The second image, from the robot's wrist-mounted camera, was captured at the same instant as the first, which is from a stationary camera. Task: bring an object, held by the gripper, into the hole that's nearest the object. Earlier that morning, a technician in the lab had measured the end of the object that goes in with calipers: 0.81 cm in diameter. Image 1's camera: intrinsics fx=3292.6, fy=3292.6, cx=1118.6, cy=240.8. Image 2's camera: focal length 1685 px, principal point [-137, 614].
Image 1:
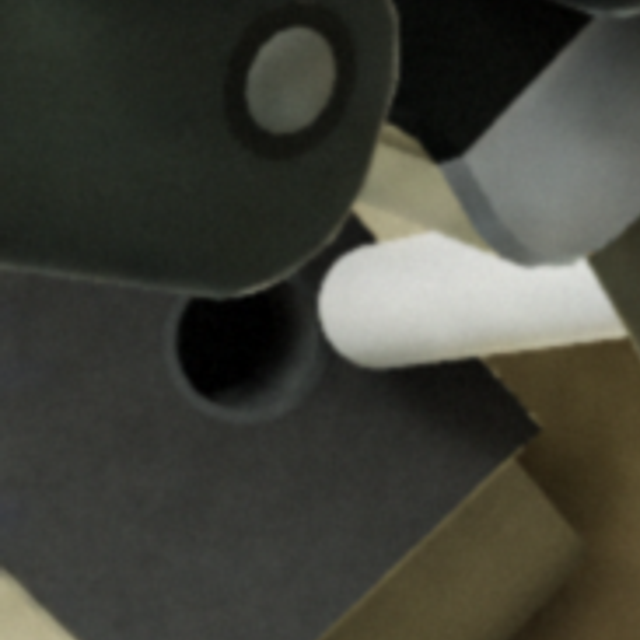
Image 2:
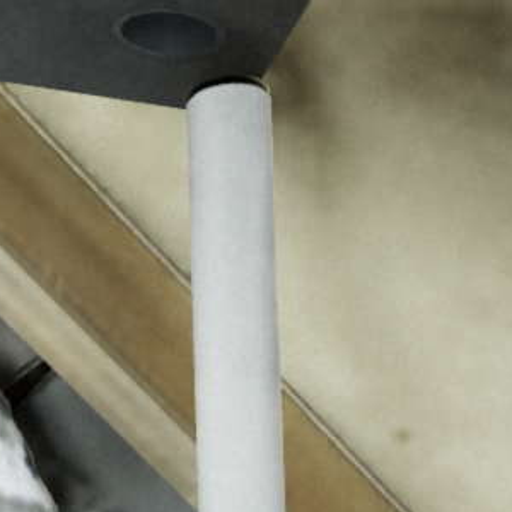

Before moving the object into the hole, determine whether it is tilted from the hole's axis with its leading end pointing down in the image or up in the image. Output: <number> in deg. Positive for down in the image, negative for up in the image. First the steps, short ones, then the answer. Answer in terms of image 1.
Leading end at [370, 308]
30 mm back along its center line: [562, 274]
If it were straight, that would be at [517, 347]
The difference has a component of 82.9 px up in the image
At about 17.1 px/mm, that's 82.9 / 17.1 = 4.8 mm
Its rear end leans asin(4.8 / 30) = 9° that way, so its leading end points down in the image
So: 9
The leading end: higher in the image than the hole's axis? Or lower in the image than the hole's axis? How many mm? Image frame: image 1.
Higher, 4.4 mm
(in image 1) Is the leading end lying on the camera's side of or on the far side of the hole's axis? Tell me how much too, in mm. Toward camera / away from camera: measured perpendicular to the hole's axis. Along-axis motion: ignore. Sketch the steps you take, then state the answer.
Image 1: leading end at [370, 308], hole at [247, 340]
Image 2: leading end at [227, 89], hole at [169, 33]
Let g be the gap along the axis, d the offset away from image 1's camera, and s the offset downward in image 1
s ≈ -4.4 mm
In image 1 it looks 6.7 mm out along the axis: 0.26 g + 0.96 d + 0.04 s = 6.7
In image 2 it looks 4.6 mm out along the axis: 0.92 g + 0.36 d + 0.16 s = 4.6
Solving: g = 3.3 mm, d = 6.3 mm
So: Far side, 6.3 mm
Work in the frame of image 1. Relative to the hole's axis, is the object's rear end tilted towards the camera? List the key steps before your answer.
Leading end at [370, 308]
30 mm back along its center line: [562, 274]
If it were straight, that would be at [517, 347]
The difference has a component of 23.1 px away from the camera
At about 16.29 px/mm, that's 23.1 / 16.29 = 1.4 mm
Its rear end leans asin(1.4 / 30) = 3° that way, so its leading end points towards the camera
So: No
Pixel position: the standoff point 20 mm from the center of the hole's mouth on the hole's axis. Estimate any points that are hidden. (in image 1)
[331, 368]
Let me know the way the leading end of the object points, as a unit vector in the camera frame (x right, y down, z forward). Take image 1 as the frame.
[-0.56, 0.08, 0.82]
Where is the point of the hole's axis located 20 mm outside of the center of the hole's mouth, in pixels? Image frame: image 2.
[139, 234]
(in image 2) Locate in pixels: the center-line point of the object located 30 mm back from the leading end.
[237, 387]
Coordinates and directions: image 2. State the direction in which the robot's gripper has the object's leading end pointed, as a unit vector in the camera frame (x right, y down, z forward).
[-0.01, -0.99, 0.10]
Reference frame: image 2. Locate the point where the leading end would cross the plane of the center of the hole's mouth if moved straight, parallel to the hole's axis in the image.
[232, 57]
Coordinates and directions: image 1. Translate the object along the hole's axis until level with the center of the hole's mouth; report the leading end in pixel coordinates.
[356, 304]
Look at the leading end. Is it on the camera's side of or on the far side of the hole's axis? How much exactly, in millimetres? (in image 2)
Far side, 4.1 mm
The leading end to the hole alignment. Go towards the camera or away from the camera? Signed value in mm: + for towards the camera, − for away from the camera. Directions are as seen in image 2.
4.1
